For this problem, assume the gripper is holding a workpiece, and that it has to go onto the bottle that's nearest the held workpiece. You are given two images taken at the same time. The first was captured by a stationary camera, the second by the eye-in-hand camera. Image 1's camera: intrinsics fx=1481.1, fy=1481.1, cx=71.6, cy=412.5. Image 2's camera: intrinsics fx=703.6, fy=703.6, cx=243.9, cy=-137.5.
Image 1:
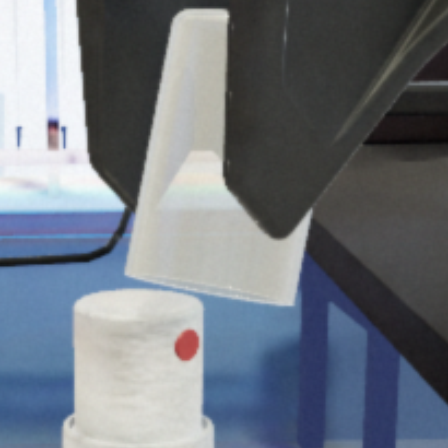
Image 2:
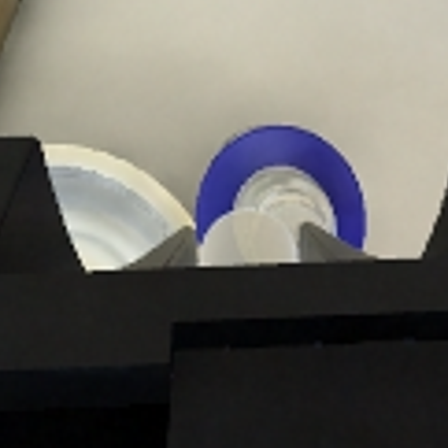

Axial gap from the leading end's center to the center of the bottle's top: 2.7 mm
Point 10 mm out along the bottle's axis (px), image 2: (297, 250)
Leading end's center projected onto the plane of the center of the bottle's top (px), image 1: (208, 310)
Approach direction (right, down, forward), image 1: [0.02, 0.96, 0.29]
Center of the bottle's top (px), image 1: (138, 301)
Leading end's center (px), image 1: (208, 289)
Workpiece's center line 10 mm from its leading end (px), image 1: (223, 212)
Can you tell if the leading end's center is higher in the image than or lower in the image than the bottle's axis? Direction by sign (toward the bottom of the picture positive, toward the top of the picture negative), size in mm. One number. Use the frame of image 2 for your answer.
3.0
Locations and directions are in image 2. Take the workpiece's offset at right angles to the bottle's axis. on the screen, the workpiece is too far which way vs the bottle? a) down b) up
a
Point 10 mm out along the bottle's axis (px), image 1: (138, 226)
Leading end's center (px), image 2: (248, 260)
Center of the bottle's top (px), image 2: (293, 243)
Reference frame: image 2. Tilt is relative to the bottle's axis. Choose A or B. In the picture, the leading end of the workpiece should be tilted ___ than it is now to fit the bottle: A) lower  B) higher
A
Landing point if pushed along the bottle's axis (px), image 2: (248, 258)
